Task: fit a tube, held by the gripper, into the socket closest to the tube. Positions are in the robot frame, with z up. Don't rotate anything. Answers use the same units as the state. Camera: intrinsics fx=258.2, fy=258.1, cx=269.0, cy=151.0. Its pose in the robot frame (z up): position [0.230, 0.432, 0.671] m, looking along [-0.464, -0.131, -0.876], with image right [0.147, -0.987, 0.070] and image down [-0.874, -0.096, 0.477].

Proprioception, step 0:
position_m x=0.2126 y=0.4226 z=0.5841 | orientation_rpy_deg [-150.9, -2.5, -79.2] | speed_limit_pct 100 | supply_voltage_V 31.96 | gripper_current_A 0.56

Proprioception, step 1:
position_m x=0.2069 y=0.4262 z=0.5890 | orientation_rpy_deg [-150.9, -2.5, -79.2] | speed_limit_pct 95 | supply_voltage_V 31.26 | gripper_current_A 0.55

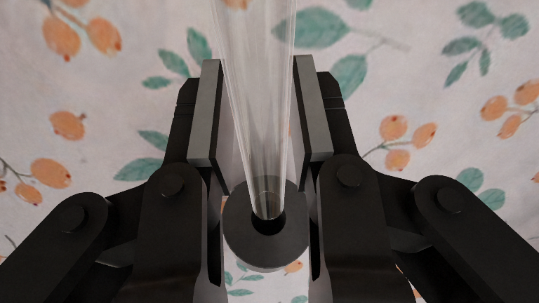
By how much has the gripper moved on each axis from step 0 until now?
x=-0.0057 y=0.0036 z=0.0049
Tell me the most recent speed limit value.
95%
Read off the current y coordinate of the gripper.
0.4262
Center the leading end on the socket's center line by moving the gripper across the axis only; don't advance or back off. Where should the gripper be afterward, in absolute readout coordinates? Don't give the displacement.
x=0.2030 y=0.4256 z=0.5952
